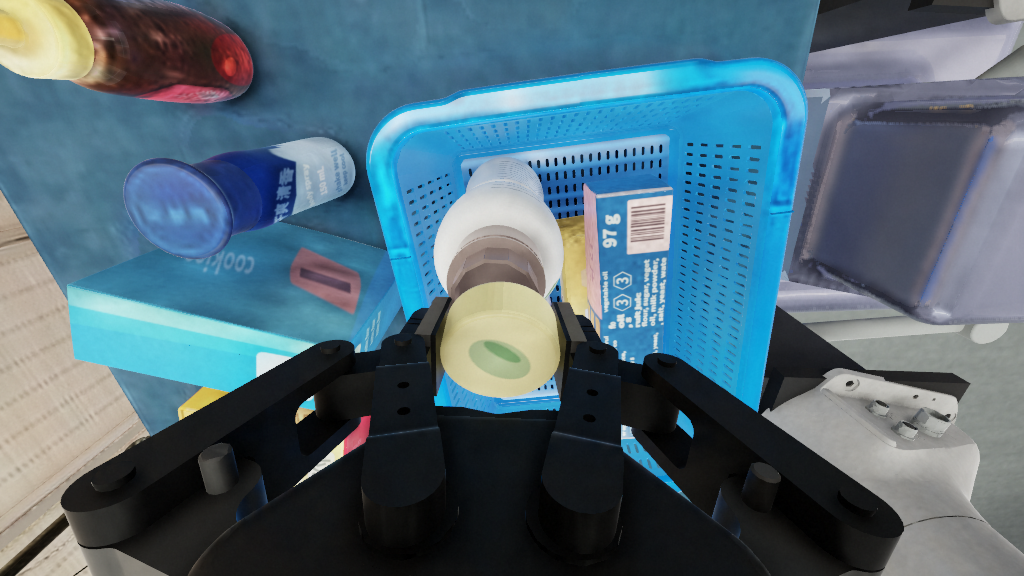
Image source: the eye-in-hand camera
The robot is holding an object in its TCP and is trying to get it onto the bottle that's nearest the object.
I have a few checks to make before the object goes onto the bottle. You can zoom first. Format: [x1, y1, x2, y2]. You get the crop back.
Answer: [430, 210, 610, 390]
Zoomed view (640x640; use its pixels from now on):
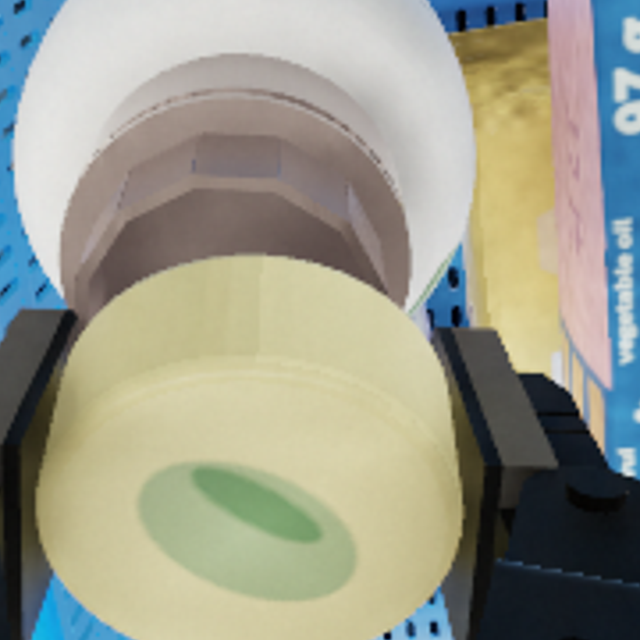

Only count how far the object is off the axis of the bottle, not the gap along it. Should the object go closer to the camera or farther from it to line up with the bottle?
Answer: Closer

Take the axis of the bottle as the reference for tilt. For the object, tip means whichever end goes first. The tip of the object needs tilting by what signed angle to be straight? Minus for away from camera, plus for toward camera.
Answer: -11°

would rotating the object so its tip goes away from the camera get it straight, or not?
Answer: yes

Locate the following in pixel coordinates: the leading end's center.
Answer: (254, 408)

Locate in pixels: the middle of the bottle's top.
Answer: (230, 323)

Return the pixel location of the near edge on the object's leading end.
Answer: (268, 249)

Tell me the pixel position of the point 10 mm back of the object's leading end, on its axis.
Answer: (251, 475)

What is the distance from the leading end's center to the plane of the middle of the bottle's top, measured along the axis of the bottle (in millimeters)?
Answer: 9.0

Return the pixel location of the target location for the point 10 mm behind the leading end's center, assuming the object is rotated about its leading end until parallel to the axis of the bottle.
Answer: (252, 458)

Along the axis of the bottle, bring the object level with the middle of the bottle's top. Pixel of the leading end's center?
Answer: (256, 368)
